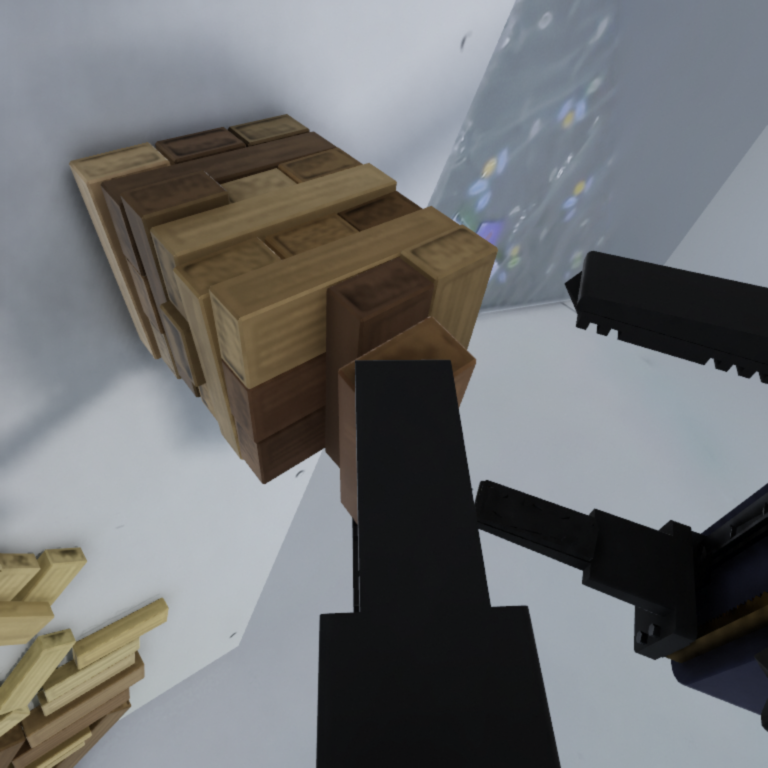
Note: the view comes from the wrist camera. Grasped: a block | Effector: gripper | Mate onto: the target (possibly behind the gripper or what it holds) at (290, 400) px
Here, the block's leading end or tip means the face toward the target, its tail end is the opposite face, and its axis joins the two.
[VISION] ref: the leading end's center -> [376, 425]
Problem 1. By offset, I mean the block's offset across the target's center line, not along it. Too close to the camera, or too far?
Too close.

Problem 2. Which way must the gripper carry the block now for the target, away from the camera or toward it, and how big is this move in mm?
Away from the camera, 2.6 mm.

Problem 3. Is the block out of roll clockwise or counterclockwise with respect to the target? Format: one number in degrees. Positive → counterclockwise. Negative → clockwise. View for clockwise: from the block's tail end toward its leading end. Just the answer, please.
7

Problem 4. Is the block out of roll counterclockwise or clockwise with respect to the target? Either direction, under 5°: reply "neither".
counterclockwise

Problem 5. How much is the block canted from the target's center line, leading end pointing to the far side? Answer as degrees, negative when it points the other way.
-4

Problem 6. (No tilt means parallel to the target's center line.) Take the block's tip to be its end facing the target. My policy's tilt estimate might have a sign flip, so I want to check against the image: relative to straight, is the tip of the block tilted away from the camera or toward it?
The tip is tilted toward the camera.

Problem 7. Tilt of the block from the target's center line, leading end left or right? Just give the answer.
right

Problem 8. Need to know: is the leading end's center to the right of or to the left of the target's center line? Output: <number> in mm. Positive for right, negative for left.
11.2
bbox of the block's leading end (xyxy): [335, 313, 431, 500]
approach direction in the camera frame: [-0.64, -0.62, 0.45]
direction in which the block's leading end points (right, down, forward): [-0.61, -0.69, 0.39]
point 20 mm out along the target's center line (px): [337, 452]
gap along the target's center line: 23.0 mm
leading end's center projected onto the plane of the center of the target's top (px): [319, 366]
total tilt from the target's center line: 5°
